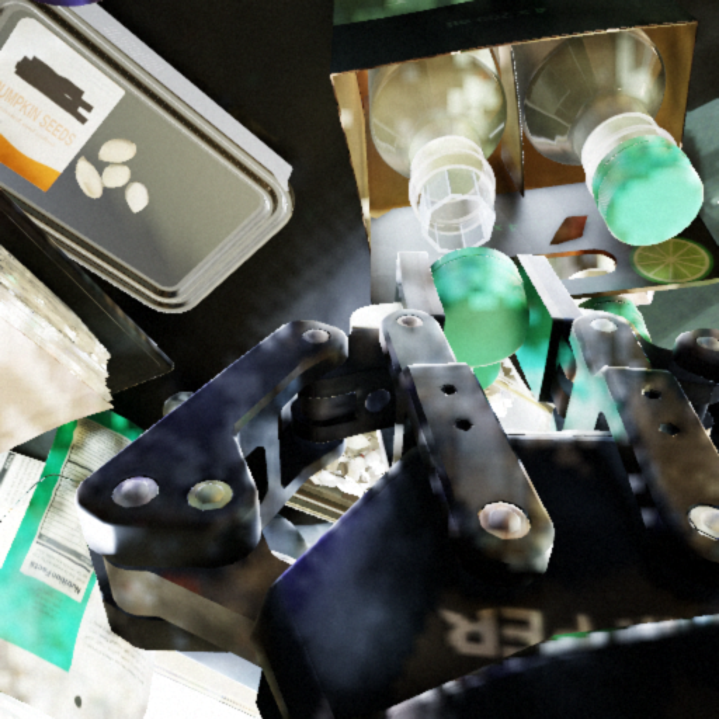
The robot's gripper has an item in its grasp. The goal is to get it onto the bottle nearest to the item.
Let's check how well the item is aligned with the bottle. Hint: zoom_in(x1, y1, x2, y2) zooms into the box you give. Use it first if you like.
zoom_in(380, 170, 580, 370)
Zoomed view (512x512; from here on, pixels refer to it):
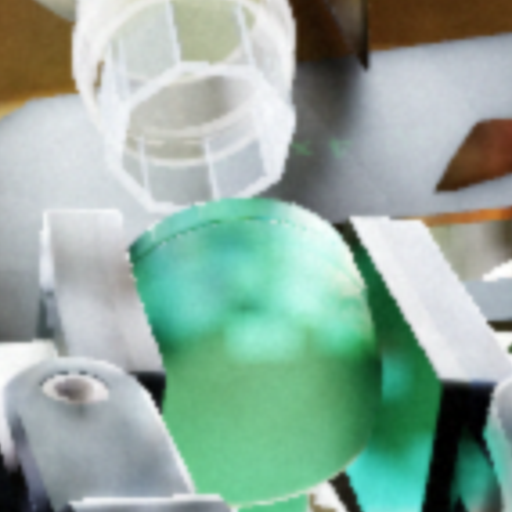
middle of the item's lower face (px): [229, 297]
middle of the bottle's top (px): [200, 142]
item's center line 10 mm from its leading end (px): [241, 365]
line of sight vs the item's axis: 41°
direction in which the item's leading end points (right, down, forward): [0.00, -0.72, 0.69]
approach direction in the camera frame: [0.00, -0.71, 0.70]
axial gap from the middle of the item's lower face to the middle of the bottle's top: 24.0 mm
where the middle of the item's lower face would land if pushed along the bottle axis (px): [203, 160]
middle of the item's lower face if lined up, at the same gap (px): [226, 279]

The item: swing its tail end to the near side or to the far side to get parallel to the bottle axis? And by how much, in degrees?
1° to the near side

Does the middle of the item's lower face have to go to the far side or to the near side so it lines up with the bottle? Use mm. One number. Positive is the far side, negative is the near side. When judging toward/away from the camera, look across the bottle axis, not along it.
-2.3

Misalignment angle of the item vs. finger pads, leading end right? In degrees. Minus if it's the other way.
0
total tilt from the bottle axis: 1°
